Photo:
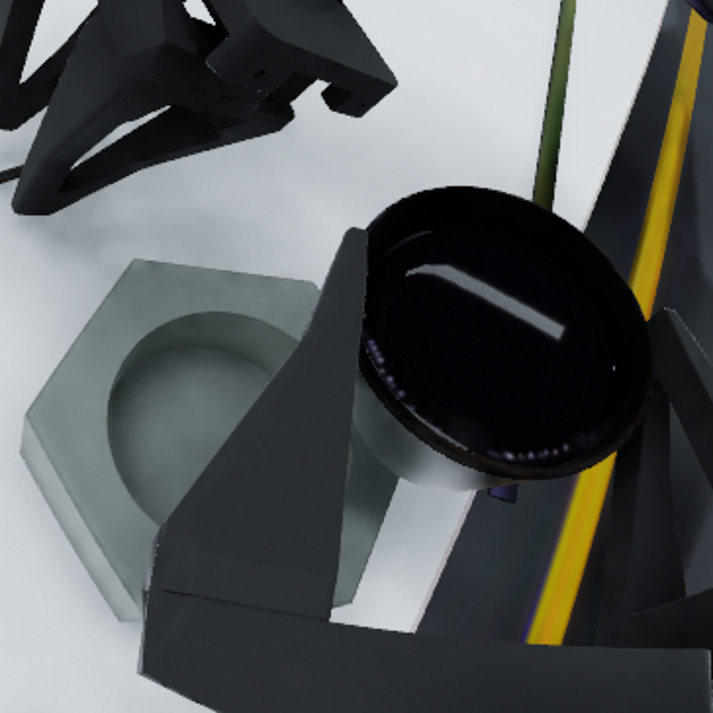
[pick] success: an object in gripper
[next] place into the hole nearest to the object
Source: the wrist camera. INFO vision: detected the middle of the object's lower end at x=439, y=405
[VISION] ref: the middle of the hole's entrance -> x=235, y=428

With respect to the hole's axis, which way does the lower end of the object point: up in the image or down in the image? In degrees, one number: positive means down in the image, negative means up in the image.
+4
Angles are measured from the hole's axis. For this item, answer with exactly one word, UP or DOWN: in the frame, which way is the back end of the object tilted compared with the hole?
UP
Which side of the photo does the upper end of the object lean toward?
The left.
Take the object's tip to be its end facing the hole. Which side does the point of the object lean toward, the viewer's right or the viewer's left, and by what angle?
The viewer's right, 10°
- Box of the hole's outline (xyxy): [107, 311, 352, 556]
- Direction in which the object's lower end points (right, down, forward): [-0.36, 0.61, 0.71]
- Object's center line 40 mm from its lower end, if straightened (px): x=541, y=335
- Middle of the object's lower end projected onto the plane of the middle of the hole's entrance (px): x=386, y=439
